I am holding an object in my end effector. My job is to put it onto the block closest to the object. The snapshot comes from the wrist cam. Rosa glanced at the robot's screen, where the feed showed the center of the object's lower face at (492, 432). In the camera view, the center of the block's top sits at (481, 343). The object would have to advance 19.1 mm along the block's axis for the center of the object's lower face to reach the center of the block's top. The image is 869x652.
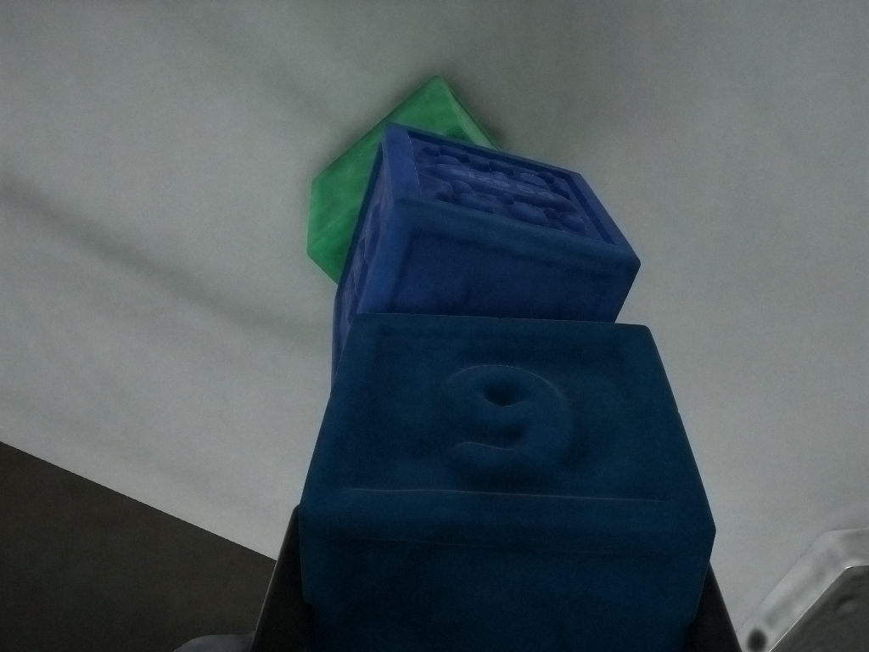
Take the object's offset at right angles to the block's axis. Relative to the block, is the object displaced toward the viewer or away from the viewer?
Away from the viewer
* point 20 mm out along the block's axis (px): (495, 397)
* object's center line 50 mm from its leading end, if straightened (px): (541, 639)
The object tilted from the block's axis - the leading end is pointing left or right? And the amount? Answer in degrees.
right, 8°
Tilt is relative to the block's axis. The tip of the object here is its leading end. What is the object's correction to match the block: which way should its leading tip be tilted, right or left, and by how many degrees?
Left, 8 degrees
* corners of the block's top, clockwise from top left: (395, 198), (646, 263), (551, 461), (328, 418)
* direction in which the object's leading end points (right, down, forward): [0.05, -0.50, 0.87]
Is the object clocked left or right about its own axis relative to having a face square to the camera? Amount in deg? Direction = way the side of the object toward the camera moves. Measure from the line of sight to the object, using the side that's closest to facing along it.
right, 4°
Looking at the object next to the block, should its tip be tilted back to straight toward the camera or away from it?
Its tip should be tilted back toward the camera.
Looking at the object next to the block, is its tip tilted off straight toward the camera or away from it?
Its tip is tilted off away from the camera.
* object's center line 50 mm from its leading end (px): (494, 637)
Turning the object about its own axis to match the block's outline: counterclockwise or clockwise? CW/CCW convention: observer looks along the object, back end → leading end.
clockwise
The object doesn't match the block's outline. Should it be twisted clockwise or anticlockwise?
clockwise
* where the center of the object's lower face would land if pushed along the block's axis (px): (479, 378)
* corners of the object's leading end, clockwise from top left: (351, 307), (651, 321), (612, 540), (358, 526)
